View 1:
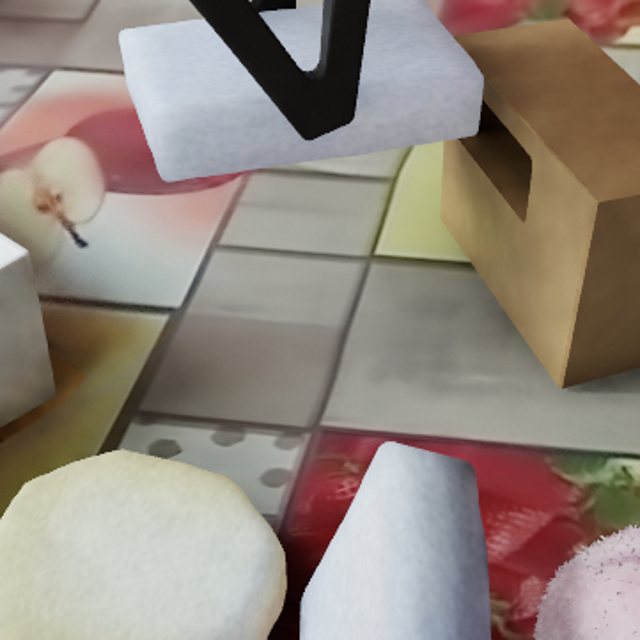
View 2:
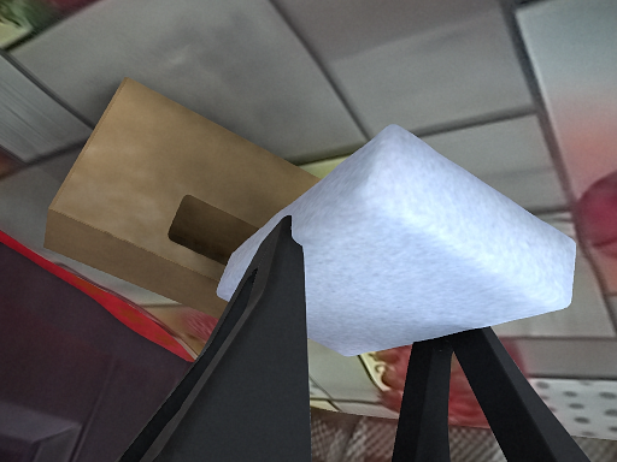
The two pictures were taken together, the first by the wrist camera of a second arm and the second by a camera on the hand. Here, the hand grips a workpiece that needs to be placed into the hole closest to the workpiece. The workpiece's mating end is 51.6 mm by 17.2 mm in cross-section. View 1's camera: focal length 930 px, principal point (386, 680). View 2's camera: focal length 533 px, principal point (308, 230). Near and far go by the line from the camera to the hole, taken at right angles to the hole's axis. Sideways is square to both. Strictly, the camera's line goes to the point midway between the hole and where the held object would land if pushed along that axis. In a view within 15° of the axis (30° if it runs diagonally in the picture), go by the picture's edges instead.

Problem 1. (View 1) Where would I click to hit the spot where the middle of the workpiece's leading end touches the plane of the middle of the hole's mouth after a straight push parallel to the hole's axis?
(470, 59)
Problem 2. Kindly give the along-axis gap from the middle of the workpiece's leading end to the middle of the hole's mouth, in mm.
6.3 mm
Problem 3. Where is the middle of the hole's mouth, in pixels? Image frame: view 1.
(491, 147)
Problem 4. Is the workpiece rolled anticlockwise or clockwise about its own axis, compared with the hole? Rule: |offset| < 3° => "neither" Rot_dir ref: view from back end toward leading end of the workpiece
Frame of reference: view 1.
neither
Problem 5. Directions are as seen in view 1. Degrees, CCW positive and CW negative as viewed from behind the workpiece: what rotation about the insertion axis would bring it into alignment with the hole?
2°
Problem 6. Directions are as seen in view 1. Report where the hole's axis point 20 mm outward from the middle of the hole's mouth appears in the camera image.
(427, 158)
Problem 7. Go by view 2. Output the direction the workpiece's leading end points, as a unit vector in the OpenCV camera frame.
[-0.45, 0.31, 0.84]
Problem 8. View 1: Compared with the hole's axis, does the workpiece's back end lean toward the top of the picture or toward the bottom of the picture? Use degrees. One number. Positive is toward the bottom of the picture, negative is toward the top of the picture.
-1
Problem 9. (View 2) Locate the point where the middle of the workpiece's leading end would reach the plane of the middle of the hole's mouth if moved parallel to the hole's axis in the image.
(282, 310)
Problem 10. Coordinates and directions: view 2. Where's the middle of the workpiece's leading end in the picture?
(290, 306)
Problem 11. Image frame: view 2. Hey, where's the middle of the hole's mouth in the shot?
(246, 248)
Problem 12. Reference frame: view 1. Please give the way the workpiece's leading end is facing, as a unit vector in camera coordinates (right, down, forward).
[0.94, -0.26, 0.20]
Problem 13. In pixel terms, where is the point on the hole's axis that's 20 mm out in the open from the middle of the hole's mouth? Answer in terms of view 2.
(269, 229)
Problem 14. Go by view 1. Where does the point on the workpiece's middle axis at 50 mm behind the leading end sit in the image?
(281, 84)
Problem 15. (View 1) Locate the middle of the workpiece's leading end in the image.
(450, 62)
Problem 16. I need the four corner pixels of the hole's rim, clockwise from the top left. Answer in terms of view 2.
(185, 192), (318, 256), (305, 301), (164, 238)
